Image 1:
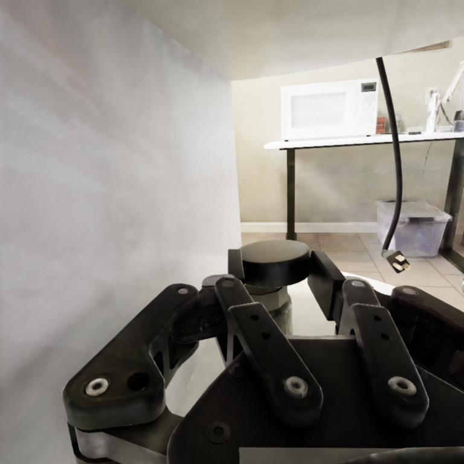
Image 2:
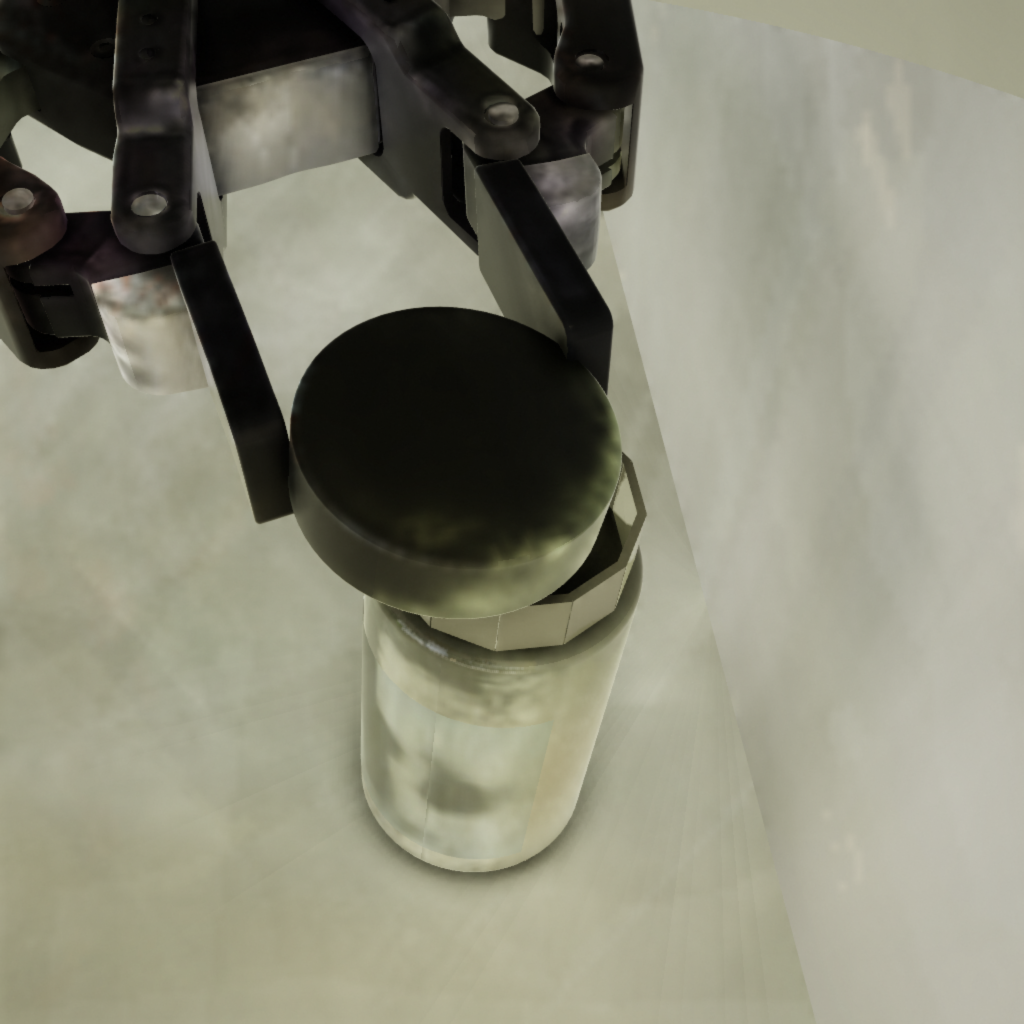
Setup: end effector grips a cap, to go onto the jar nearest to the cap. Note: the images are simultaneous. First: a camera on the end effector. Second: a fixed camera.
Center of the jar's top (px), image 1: (256, 279)
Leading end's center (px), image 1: (272, 272)
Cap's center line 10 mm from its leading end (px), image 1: (271, 256)
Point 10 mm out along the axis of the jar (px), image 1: (255, 264)
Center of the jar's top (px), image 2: (514, 496)
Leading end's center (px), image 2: (447, 487)
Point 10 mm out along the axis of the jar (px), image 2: (521, 453)
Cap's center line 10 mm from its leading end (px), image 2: (456, 445)
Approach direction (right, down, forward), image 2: [-0.09, 0.60, 0.80]
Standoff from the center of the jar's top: 5 mm
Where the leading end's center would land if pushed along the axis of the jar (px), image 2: (445, 506)
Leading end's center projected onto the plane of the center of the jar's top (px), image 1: (273, 279)
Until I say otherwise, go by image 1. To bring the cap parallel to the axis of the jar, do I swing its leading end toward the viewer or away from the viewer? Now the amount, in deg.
Away, 4 degrees
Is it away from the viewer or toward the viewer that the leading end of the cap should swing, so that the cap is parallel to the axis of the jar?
Away
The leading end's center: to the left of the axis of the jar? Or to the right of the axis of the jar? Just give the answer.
Right
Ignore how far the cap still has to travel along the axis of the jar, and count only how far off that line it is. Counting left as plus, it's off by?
-10 mm
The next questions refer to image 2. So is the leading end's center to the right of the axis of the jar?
No
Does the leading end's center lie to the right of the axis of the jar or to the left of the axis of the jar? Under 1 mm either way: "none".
Left
